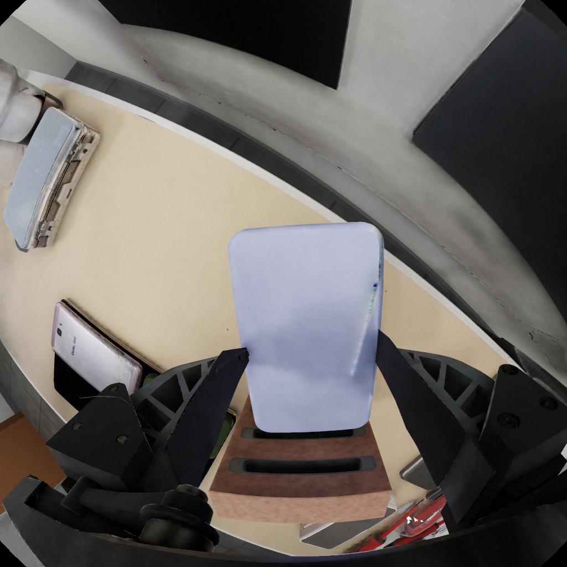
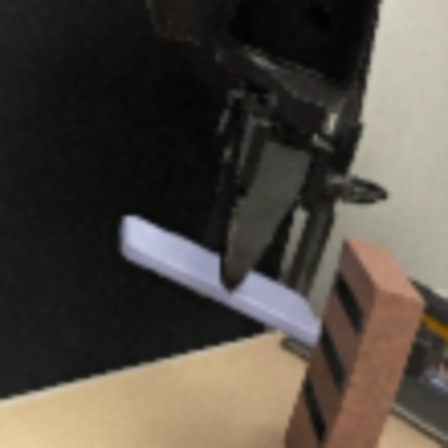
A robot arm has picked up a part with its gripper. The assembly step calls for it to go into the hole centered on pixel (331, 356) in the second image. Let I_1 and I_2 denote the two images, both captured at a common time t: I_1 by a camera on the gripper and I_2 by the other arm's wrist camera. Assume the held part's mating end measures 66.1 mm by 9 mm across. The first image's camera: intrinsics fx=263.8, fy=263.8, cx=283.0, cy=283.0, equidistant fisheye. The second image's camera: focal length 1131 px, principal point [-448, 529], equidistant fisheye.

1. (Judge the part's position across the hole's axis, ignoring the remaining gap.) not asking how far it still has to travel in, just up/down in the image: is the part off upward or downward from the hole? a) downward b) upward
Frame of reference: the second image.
b

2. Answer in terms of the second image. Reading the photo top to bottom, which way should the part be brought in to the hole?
Toward the bottom

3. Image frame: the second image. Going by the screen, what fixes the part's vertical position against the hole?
Bring it lower

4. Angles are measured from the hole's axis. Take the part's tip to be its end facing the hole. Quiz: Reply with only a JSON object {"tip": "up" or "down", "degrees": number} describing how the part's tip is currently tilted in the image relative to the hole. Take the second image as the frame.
{"tip": "down", "degrees": 9}

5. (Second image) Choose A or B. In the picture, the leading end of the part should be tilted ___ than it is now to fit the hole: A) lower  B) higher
B

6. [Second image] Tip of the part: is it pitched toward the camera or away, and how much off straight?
Away, 3°

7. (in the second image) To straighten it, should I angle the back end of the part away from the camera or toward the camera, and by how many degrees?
Away from the camera, 3 degrees
